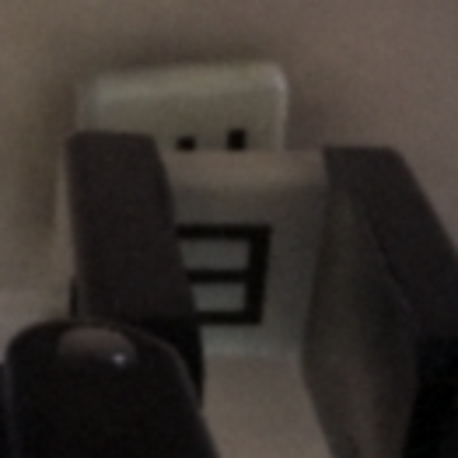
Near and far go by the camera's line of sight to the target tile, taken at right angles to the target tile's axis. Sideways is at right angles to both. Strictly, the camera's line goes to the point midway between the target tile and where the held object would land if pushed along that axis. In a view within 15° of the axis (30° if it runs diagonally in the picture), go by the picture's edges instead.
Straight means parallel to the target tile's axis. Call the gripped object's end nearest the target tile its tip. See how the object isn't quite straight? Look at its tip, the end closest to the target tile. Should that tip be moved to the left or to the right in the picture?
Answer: Left

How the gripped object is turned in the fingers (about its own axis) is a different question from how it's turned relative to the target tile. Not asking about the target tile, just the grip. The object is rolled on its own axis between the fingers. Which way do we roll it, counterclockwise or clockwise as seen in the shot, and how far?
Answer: Clockwise, 3°
